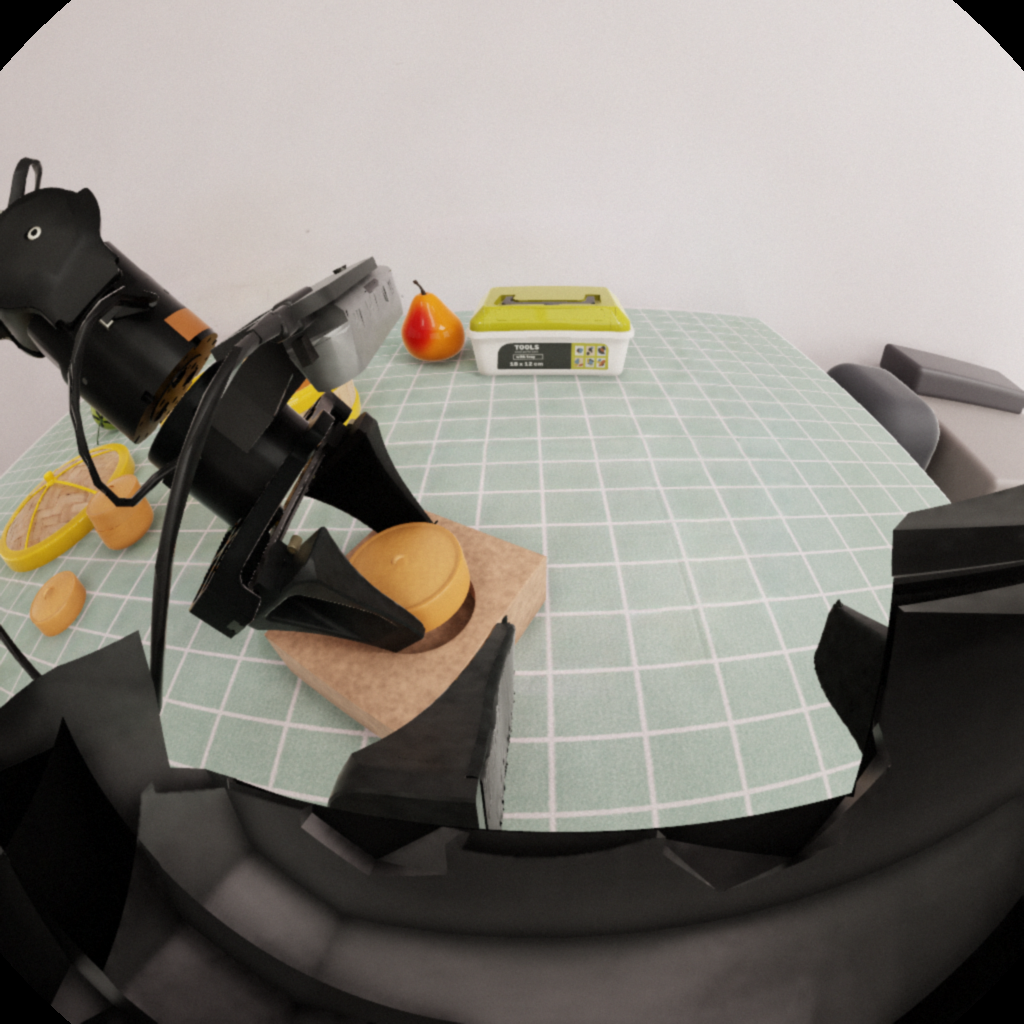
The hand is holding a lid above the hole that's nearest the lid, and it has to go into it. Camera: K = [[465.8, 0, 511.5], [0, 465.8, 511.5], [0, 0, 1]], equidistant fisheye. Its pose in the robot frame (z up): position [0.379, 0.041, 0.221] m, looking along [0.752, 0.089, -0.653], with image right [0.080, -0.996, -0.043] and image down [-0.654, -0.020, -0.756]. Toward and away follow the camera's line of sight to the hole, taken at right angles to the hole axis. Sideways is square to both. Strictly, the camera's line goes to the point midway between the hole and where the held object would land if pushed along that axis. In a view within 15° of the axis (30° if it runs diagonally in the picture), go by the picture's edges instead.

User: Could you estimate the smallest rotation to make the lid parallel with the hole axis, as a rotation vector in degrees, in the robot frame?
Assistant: [7, 1, 0]

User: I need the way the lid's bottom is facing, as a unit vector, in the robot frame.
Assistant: [0.01, -0.12, -0.99]

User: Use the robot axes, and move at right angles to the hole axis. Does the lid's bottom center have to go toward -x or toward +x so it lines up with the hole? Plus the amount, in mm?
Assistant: -x, 4.0 mm

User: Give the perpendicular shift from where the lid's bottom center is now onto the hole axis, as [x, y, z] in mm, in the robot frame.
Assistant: [-4.0, -1.3, 0.0]

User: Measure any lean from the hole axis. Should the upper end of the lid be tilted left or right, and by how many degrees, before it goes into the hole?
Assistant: Right, 6 degrees

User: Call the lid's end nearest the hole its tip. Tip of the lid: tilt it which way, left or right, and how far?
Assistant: 6° to the left

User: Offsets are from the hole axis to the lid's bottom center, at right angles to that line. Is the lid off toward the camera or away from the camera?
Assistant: away from the camera

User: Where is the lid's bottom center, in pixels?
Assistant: (411, 588)

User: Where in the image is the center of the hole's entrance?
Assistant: (414, 602)

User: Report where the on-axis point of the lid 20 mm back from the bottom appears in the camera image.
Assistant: (398, 561)

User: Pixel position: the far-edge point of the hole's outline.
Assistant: (401, 560)

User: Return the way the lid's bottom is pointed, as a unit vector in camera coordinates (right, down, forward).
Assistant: [0.16, 0.75, 0.65]

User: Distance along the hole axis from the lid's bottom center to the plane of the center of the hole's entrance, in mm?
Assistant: 6.3 mm

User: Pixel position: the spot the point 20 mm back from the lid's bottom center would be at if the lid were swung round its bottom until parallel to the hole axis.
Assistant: (403, 561)

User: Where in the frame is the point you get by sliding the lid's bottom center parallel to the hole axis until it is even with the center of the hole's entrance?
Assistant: (413, 595)
